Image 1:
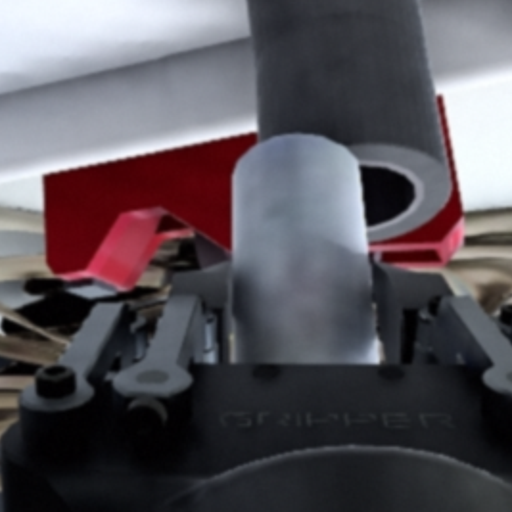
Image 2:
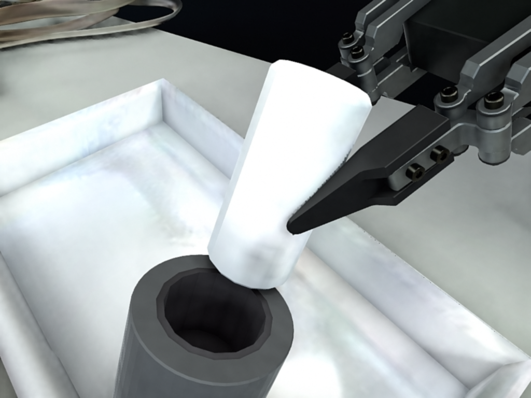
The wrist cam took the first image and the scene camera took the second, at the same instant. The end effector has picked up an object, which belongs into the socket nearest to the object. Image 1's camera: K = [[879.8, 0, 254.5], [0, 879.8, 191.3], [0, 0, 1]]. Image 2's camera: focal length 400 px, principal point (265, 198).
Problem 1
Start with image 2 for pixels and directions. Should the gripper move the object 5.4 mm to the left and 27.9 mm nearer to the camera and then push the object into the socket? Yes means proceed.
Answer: No. Swing the object's tail end 3 deg nearer to the camera, pivoting on its leading end. Then make that move, and push it straight in.
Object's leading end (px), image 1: (296, 168)
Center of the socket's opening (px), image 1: (355, 199)
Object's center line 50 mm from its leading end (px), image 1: (304, 328)
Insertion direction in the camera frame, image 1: [-0.03, -0.84, 0.54]
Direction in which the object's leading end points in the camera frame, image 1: [-0.01, -0.81, 0.58]
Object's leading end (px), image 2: (248, 261)
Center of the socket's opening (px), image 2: (216, 308)
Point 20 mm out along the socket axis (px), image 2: (230, 266)
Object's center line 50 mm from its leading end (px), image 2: (292, 154)
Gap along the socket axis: 2.4 mm
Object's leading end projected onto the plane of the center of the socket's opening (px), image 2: (246, 266)
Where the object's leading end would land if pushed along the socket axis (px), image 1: (295, 161)
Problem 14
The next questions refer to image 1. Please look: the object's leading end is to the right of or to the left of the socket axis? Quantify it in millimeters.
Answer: Left, 16.6 mm
